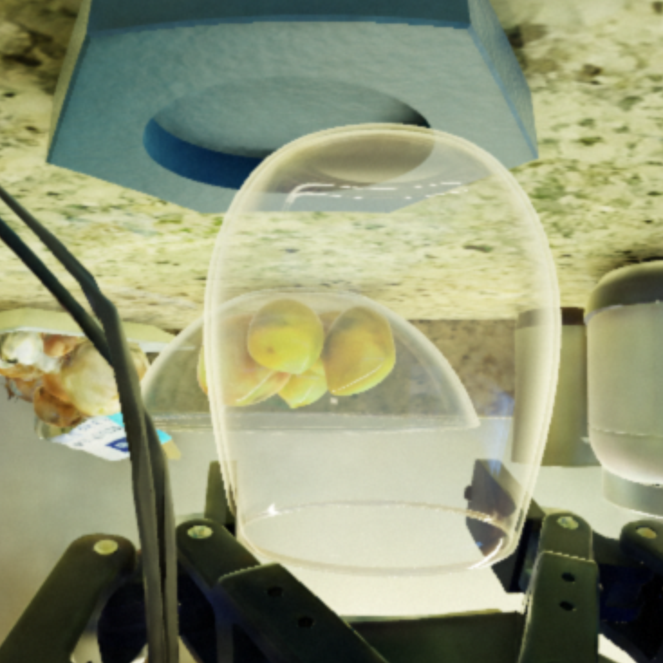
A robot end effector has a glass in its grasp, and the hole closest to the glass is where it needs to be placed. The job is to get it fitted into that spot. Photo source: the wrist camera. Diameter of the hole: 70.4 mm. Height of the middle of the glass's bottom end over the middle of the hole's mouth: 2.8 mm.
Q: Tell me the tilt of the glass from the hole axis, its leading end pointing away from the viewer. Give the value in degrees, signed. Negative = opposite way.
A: -2
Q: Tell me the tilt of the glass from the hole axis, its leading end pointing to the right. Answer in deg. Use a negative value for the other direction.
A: 0
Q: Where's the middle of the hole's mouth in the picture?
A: x=288, y=147
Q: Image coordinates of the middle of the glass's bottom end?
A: x=381, y=159
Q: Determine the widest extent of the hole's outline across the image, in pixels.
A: 292
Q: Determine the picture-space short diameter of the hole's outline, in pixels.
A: 117
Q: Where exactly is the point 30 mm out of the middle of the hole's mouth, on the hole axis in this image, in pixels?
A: x=288, y=264
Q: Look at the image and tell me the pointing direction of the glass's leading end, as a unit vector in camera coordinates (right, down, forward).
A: [0.01, -1.00, -0.09]
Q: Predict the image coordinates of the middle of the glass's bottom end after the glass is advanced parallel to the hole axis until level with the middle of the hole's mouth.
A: x=380, y=149
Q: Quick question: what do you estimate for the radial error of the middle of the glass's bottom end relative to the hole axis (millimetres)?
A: 22.4
